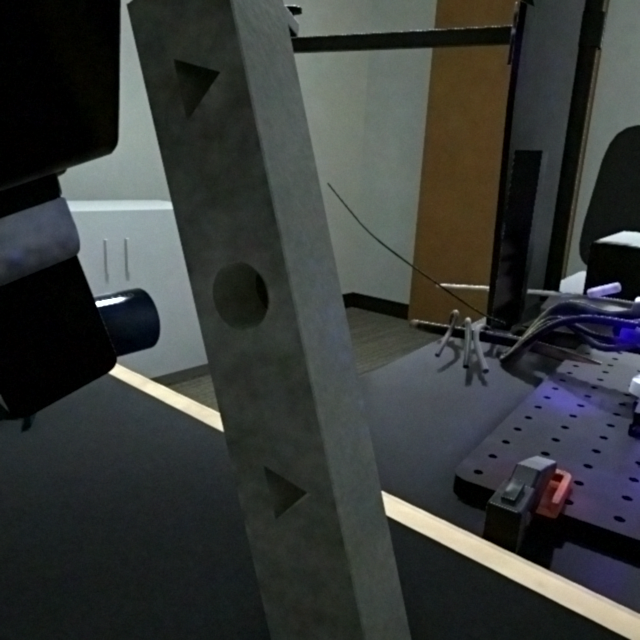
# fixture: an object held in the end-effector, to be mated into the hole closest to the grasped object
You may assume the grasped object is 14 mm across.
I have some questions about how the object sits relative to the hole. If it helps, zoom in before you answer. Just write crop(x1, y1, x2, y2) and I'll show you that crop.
crop(110, 190, 400, 480)
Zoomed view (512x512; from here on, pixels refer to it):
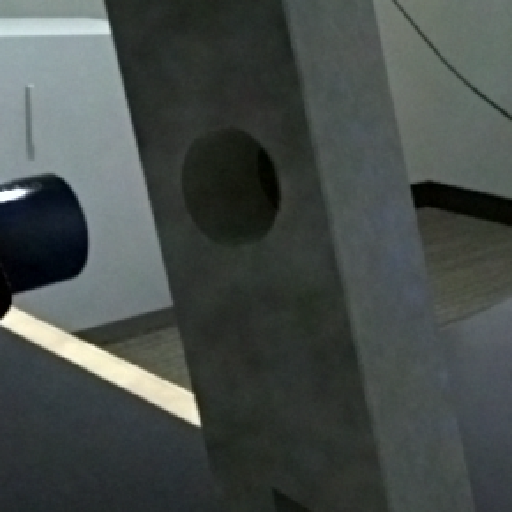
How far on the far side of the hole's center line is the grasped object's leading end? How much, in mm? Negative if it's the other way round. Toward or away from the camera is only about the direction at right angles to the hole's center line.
6.3
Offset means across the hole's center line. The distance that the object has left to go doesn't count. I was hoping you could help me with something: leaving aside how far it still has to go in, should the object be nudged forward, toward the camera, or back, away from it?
forward
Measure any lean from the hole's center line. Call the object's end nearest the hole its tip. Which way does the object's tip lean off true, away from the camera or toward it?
Toward
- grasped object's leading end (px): (64, 224)
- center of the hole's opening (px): (229, 188)
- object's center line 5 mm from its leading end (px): (28, 233)
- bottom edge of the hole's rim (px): (245, 247)
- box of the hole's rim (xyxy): [181, 126, 279, 248]
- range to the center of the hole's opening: 15.4 cm
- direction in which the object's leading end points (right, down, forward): [0.70, -0.21, 0.68]
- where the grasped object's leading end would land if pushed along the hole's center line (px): (196, 191)
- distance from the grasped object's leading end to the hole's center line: 6.4 mm
